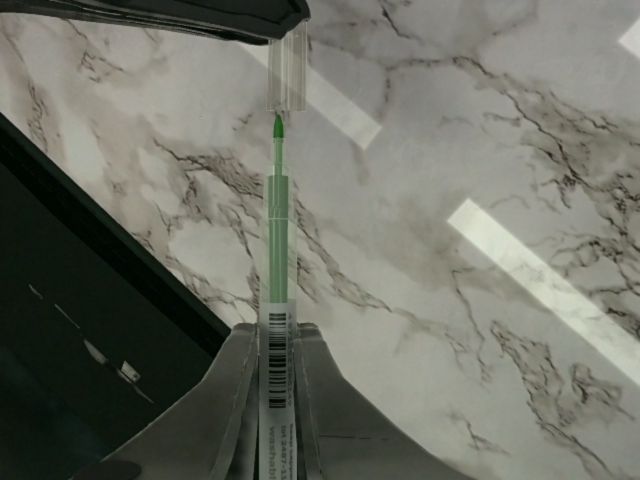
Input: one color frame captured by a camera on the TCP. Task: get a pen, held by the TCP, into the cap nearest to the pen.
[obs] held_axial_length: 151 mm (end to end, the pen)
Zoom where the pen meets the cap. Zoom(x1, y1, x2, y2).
zoom(210, 80, 340, 210)
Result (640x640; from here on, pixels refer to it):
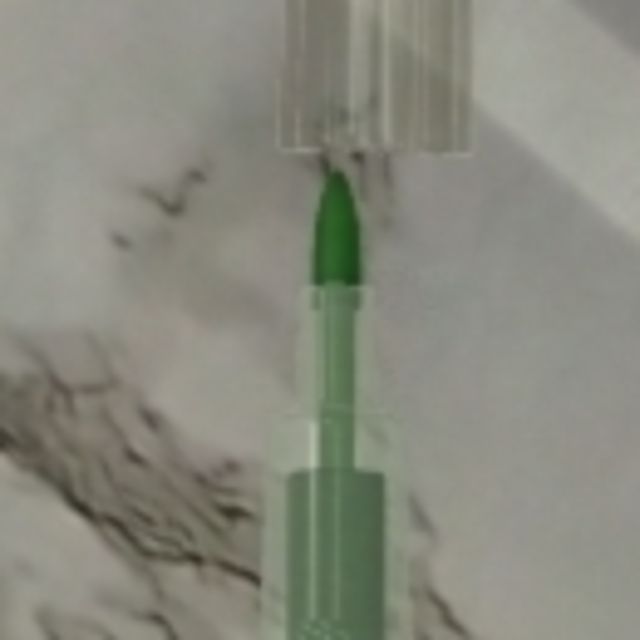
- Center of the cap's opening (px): x=376, y=150
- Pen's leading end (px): x=337, y=168
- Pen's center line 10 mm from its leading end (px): x=337, y=360
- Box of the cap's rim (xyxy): [297, 148, 455, 153]
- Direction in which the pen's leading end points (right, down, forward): [0.00, -1.00, -0.03]
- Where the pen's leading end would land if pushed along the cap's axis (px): x=337, y=149
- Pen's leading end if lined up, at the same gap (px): x=375, y=170
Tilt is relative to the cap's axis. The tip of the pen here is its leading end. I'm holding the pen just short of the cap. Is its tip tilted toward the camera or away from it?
Away from the camera.
